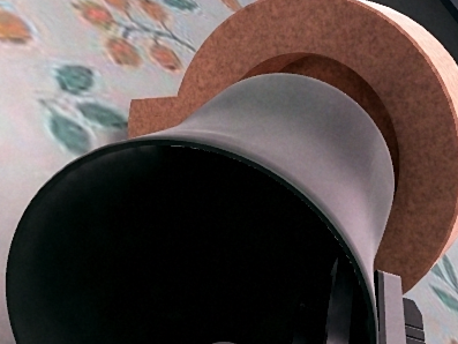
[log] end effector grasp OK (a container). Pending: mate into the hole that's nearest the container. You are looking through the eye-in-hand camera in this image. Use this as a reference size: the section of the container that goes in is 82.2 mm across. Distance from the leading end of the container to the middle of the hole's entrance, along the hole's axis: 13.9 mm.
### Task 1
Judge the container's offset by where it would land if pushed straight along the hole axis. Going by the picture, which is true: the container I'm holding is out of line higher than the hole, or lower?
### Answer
lower
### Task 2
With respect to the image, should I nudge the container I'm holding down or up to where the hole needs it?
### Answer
up
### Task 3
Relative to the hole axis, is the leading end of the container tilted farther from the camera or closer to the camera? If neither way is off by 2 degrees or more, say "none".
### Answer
Farther
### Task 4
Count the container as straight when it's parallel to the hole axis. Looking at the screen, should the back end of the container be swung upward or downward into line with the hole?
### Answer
upward
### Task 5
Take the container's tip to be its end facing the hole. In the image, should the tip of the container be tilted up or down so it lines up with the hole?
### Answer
down
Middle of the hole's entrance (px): (300, 157)
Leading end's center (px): (287, 177)
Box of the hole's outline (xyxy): [214, 52, 399, 260]
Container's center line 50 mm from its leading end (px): (246, 235)
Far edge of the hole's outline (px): (219, 184)
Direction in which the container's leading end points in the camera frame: [0.14, -0.24, 0.96]
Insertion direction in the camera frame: [0.40, -0.06, 0.91]
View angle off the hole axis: 30.0 degrees
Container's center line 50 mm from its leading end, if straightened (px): (206, 205)
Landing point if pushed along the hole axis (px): (305, 171)
